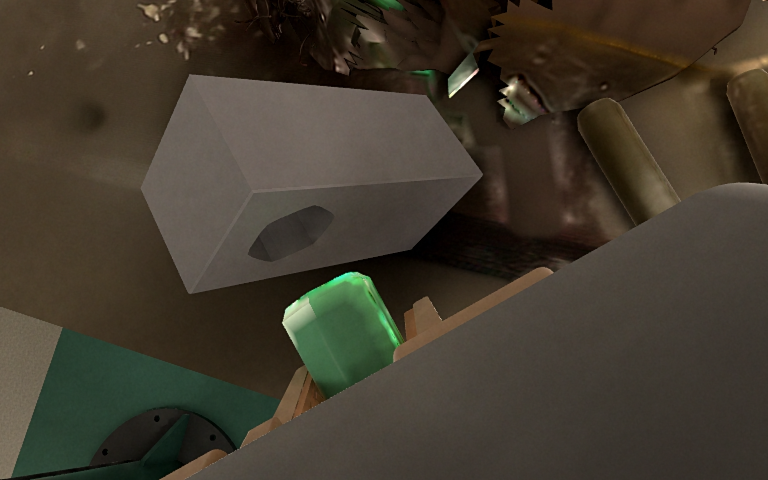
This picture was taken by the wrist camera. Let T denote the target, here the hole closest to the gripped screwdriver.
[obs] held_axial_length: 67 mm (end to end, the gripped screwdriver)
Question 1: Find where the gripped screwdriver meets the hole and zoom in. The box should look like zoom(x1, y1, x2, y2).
zoom(140, 140, 410, 410)
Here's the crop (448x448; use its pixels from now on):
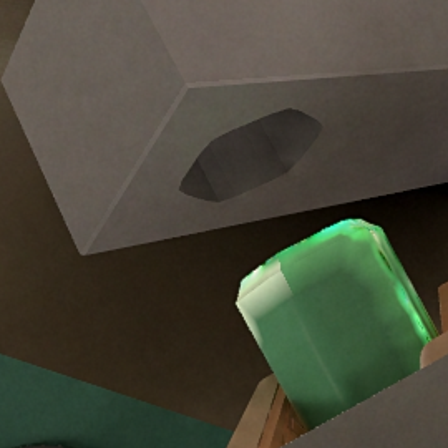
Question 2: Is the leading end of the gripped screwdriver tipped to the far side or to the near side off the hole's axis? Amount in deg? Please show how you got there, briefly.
If it were straight, the gripped screwdriver would be seen about 71° from end-on
It's seen about 82° from end-on
Its back end leans 82 - 71 = 11° to the far side, so its leading end points to the near side
Final answer: near side, 11 deg
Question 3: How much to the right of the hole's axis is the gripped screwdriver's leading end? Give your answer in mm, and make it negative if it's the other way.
-0.1
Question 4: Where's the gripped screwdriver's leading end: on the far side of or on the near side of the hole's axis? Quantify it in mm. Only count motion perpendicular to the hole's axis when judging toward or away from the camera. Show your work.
Leading end at (300, 244), hole at (252, 157)
Gap along the axis ≈ 18.4 mm
Pushed straight in, it lands at (246, 147)
Its miss has a component of 11.2 px to the near side
Scale that way ≈ 2.68 px/mm
Offset = 11.2 / 2.68 = 4.2 mm
Final answer: near side, 4.2 mm
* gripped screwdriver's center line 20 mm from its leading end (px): (363, 363)
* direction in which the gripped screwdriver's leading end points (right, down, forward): [-0.48, -0.86, 0.15]
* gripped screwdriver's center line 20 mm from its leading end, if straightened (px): (363, 360)
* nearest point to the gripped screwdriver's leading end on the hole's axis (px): (304, 252)
